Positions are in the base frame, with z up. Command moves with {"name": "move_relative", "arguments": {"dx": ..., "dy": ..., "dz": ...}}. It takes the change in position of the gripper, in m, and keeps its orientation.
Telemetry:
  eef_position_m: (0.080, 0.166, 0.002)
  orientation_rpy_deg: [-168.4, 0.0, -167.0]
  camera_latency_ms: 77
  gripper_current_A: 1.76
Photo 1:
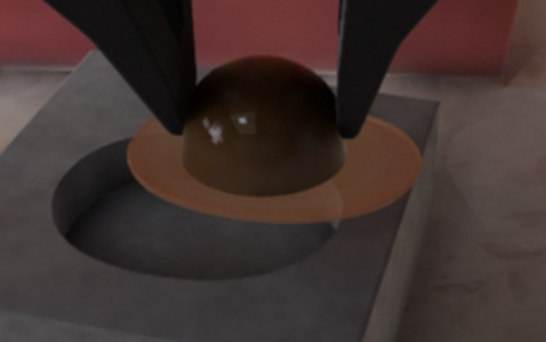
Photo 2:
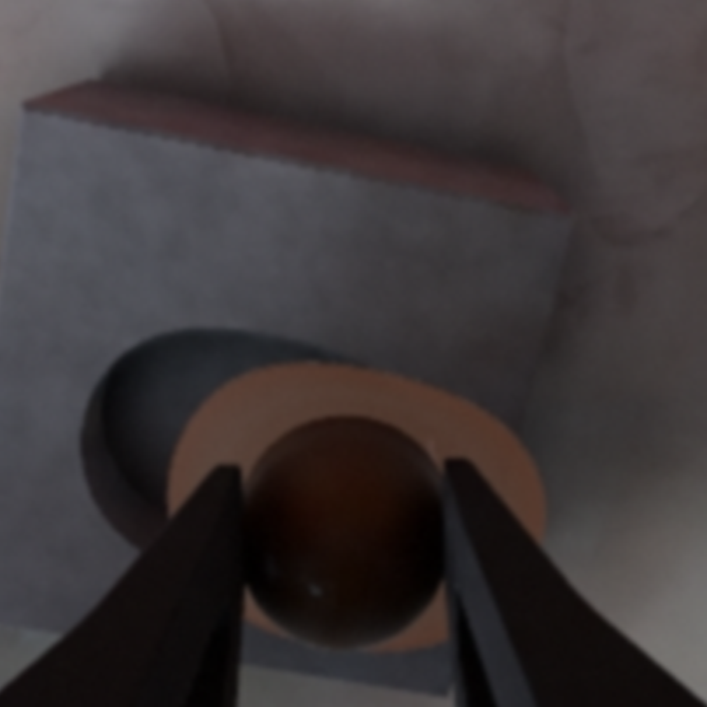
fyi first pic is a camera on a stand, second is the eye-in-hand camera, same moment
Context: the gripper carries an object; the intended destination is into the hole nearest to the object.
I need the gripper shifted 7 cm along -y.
{"name": "move_relative", "arguments": {"dx": 0.000, "dy": -0.070, "dz": 0.000}}

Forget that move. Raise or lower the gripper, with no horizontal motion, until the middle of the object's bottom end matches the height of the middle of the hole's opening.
{"name": "move_relative", "arguments": {"dx": 0.000, "dy": 0.000, "dz": -0.010}}
